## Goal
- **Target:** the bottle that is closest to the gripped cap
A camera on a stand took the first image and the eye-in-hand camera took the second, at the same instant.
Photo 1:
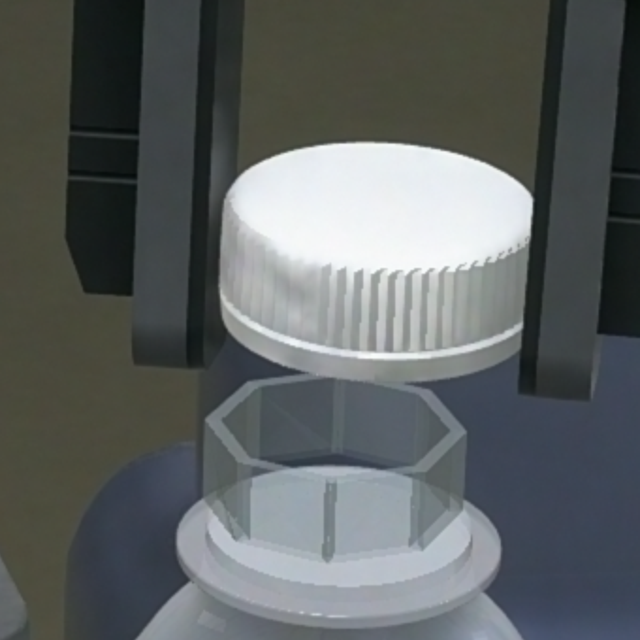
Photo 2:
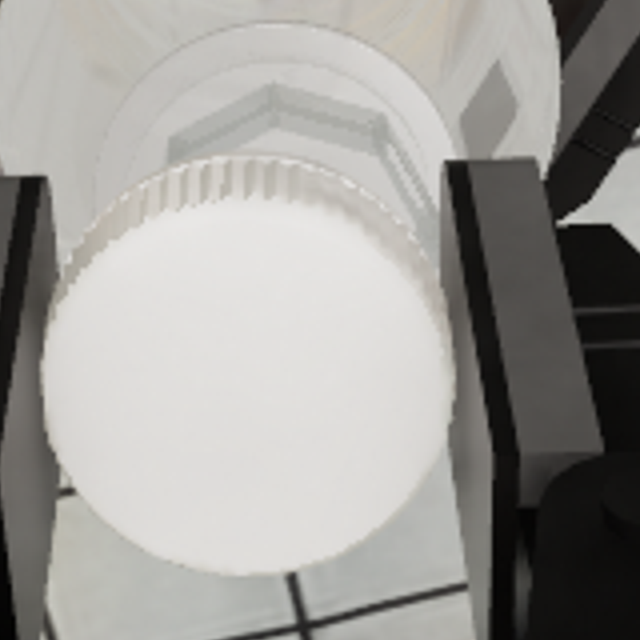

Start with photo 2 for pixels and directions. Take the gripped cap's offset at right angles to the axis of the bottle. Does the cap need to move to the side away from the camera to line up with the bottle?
No

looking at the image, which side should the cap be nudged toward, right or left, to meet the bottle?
right

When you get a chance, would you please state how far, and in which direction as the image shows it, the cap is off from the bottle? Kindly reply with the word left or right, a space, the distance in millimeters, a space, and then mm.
left 3 mm

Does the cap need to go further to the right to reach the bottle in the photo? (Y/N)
Y
